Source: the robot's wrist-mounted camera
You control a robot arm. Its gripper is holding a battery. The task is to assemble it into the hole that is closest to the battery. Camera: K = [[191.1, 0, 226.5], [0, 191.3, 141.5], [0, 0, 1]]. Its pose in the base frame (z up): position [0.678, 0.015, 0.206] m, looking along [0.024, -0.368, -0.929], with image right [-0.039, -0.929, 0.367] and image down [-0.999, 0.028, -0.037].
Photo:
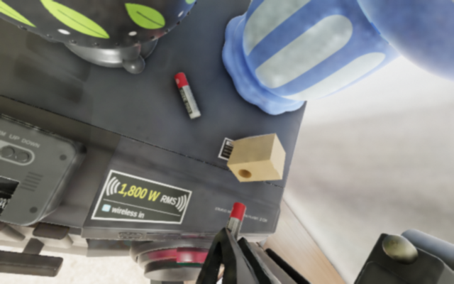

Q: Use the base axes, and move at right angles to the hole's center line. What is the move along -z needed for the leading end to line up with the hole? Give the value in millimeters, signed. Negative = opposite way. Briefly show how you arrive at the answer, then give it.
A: Move right ≈ -3.7 mm, along [-0.32, -0.82, 0.47]
Move to the far side ≈ -0.5 mm, along [-0.64, -0.18, -0.75]
z: -3.7 × 0.47 + -0.5 × -0.75 = -1.4 mm
Answer: 1.4

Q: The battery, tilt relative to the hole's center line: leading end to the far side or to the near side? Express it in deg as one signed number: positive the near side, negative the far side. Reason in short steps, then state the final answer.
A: If it were straight, the battery would be seen about 65° from end-on
It's seen about 66° from end-on
Its rear end leans 66 - 65 = 1° to the far side, so its leading end points to the near side
Answer: 1

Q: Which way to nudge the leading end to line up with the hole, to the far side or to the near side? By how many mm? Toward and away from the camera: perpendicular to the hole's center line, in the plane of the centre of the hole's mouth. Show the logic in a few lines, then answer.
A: Leading end at [240, 203], hole at [244, 173]
Gap along the axis ≈ 28.4 mm
Pushed straight in, it lands at [248, 175]
Its miss has a component of 0.3 px to the far side
Scale that way ≈ 0.61 px/mm
Offset = 0.3 / 0.61 = 0.5 mm
Answer: Near side, 0.5 mm

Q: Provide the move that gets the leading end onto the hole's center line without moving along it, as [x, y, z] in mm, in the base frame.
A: [1.5, 3.1, -1.3]
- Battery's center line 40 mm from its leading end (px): [223, 257]
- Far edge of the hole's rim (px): [243, 177]
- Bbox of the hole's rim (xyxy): [238, 169, 251, 178]
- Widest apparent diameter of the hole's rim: 14 px
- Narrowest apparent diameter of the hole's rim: 8 px
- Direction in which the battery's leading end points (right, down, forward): [0.33, -0.70, 0.63]
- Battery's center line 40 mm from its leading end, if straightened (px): [225, 258]
